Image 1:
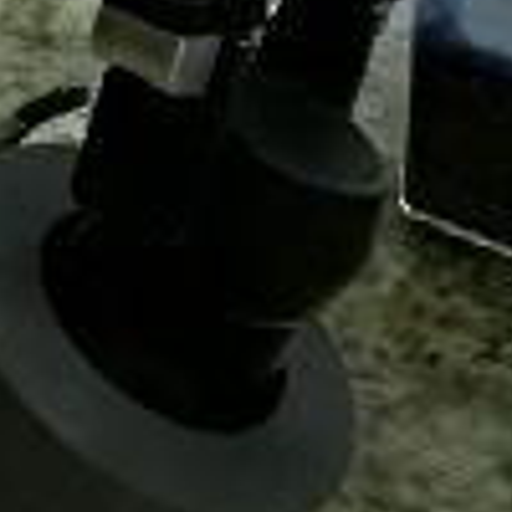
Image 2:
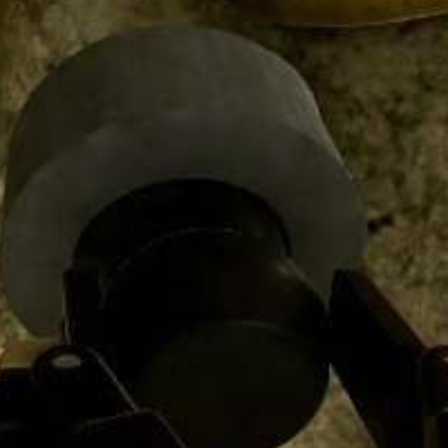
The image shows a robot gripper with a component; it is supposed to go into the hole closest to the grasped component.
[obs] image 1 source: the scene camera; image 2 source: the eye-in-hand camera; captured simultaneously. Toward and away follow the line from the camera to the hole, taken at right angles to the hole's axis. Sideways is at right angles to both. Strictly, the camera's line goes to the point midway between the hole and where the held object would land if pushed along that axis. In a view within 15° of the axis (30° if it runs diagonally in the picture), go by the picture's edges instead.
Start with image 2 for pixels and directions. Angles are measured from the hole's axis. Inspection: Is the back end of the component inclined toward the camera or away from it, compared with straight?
The back end is inclined 6° toward the camera.
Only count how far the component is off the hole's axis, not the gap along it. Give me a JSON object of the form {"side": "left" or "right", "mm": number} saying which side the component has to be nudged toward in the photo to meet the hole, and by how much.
{"side": "left", "mm": 2.5}
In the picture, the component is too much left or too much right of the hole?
Too much right
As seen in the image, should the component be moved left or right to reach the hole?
Left
